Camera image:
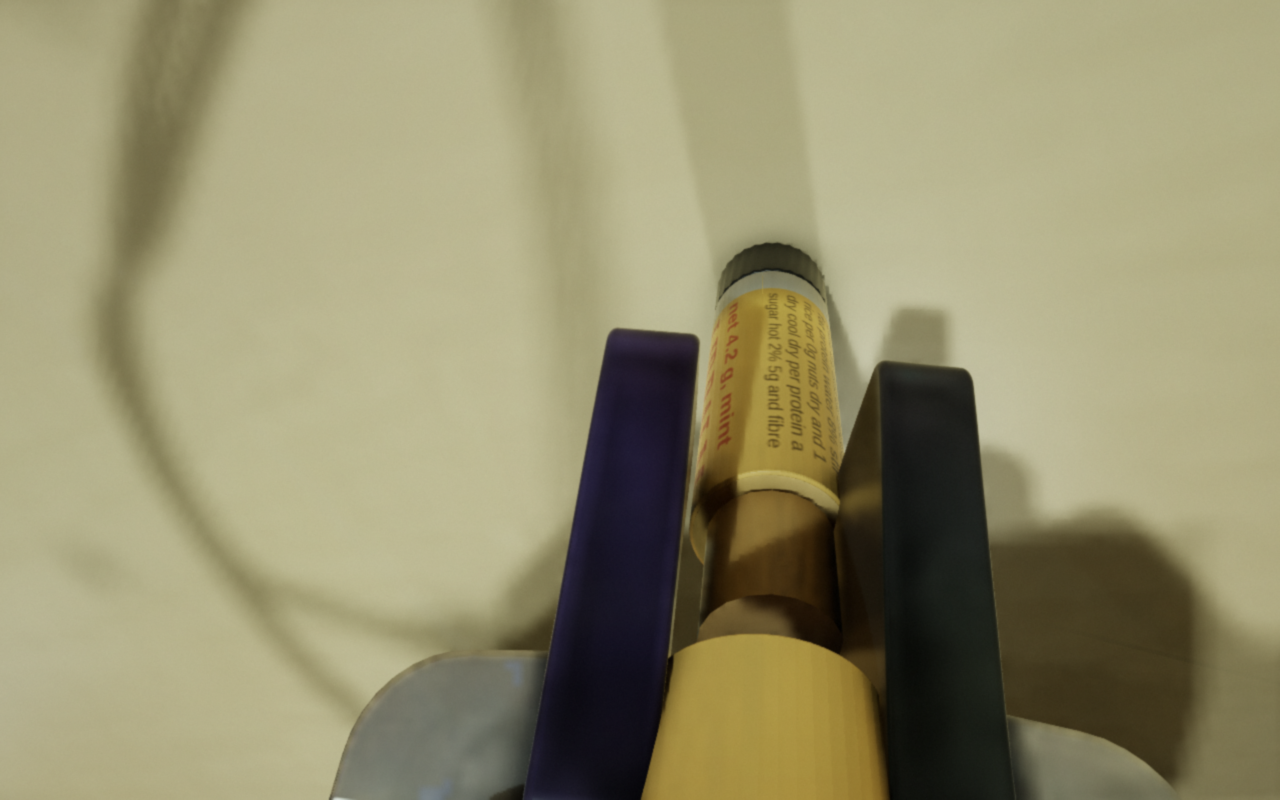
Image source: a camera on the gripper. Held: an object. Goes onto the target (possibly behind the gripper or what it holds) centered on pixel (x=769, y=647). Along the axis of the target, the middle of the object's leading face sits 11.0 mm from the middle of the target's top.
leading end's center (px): [761, 707]
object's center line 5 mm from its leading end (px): [760, 777]
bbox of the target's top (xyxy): [697, 595, 842, 695]
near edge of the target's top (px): [770, 594]
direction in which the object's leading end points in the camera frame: [0.13, -0.58, 0.80]
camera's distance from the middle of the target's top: 7.5 cm
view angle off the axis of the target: 48°
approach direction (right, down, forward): [0.12, -0.54, 0.83]
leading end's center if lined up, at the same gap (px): [769, 769]
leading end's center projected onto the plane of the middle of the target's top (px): [763, 587]
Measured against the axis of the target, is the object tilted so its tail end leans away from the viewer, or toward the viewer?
away
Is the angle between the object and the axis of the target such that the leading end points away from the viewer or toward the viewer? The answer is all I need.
toward
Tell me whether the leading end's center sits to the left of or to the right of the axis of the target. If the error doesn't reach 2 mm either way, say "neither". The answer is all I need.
neither
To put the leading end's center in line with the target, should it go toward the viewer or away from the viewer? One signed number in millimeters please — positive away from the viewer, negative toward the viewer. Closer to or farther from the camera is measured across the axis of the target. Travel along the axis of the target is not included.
6.5
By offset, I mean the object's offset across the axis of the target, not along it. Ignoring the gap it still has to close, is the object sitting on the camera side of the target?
Yes
